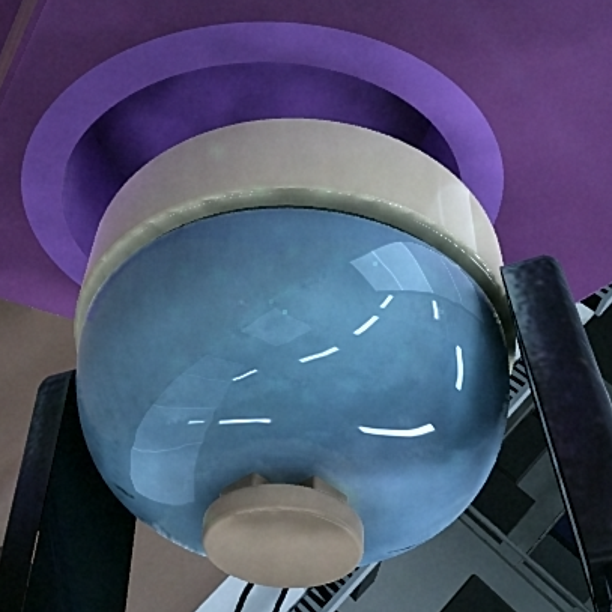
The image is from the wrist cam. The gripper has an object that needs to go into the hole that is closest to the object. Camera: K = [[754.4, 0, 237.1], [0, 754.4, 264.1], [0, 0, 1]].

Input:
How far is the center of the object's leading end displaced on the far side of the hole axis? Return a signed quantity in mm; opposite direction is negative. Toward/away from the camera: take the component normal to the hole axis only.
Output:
2.8
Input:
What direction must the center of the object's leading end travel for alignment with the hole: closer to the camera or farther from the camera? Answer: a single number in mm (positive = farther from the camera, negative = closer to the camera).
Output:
-2.8
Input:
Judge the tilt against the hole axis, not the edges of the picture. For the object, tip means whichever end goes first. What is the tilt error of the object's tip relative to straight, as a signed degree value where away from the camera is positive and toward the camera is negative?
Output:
+13°
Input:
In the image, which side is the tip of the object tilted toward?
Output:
Right
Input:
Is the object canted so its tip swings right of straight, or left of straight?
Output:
Right
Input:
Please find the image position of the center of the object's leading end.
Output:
(291, 293)
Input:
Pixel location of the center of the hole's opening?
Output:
(260, 220)
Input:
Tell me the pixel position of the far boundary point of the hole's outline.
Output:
(264, 323)
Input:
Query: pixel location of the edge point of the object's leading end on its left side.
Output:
(95, 289)
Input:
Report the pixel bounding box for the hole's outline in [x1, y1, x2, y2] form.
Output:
[62, 62, 462, 323]
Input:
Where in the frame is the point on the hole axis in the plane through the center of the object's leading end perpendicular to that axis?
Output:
(260, 284)
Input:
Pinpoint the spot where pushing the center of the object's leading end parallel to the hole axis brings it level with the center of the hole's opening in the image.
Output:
(289, 229)
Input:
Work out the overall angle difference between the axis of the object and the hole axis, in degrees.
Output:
13°
